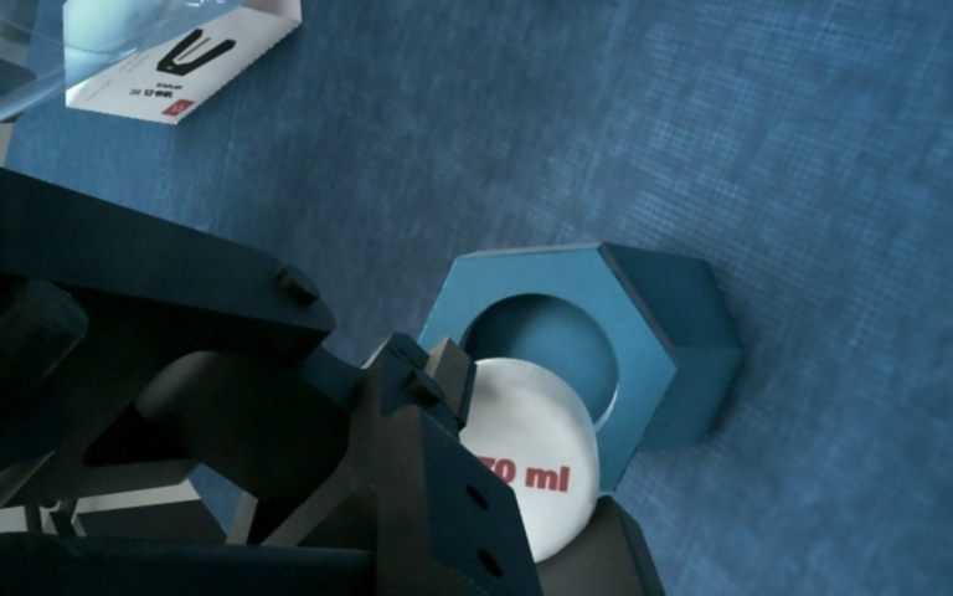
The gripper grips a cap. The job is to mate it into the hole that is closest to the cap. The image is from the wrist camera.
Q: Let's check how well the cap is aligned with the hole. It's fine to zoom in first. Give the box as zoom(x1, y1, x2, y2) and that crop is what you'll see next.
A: zoom(310, 130, 720, 540)
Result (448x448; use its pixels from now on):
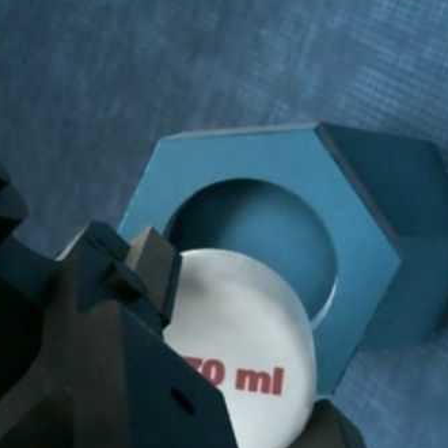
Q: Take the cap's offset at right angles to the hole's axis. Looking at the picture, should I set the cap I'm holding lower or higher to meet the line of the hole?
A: higher
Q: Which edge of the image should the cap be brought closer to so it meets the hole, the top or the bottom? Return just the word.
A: top
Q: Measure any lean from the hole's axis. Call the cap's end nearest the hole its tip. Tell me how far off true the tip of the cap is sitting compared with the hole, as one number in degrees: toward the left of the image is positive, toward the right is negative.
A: 5°
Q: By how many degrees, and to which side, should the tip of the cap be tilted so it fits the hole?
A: 5° to the right
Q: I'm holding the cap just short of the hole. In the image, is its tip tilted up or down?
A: Up
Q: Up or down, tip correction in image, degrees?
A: Down 7°
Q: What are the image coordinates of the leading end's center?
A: (215, 339)
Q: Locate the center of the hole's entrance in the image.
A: (245, 267)
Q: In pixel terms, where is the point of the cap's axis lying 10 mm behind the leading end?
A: (211, 364)
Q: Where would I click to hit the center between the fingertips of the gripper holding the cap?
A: (205, 384)
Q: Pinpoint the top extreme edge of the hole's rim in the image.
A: (246, 177)
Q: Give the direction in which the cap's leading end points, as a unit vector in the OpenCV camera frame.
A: [0.09, -0.23, 0.97]
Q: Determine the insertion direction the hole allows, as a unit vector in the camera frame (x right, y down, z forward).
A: [0.18, -0.11, 0.98]
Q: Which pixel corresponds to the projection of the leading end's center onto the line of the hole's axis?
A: (227, 298)
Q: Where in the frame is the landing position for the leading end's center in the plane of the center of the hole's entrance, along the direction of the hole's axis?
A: (234, 303)
